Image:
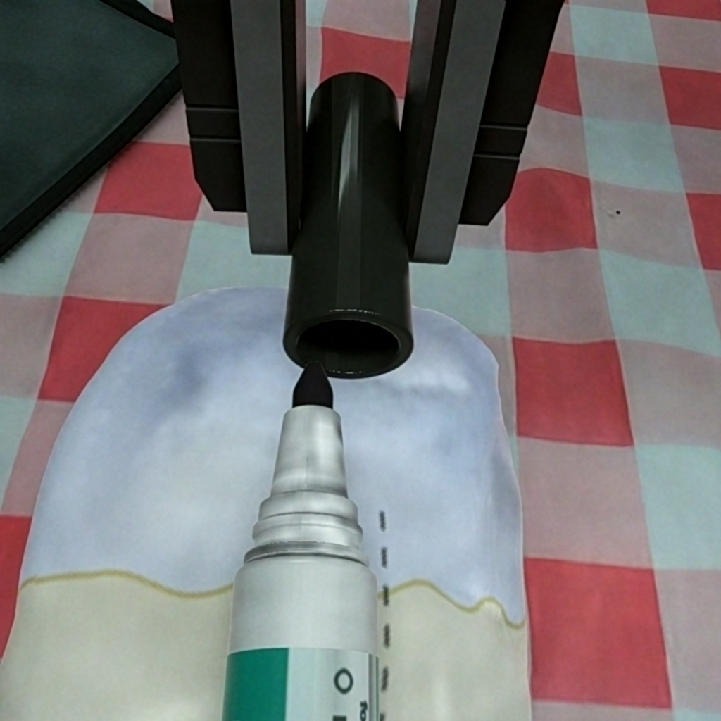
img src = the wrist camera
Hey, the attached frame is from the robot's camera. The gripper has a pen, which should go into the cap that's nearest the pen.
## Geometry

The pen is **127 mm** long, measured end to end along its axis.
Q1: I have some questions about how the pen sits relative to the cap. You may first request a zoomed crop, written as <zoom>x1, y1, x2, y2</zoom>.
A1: <zoom>190, 250, 540, 600</zoom>
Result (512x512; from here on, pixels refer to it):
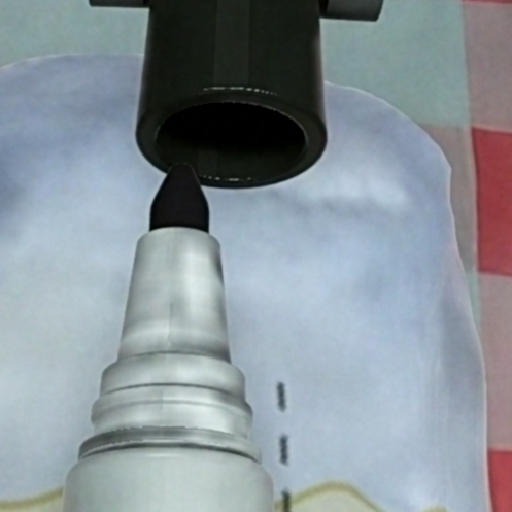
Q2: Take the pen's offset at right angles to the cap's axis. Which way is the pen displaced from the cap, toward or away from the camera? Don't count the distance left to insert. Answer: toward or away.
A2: away
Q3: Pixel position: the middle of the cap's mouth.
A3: (231,144)
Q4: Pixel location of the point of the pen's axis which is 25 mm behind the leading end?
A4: (171,452)
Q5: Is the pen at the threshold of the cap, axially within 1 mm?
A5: yes
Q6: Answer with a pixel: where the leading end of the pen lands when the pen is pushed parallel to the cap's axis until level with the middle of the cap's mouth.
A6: (181,164)
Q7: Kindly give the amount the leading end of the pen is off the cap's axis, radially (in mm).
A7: 6 mm
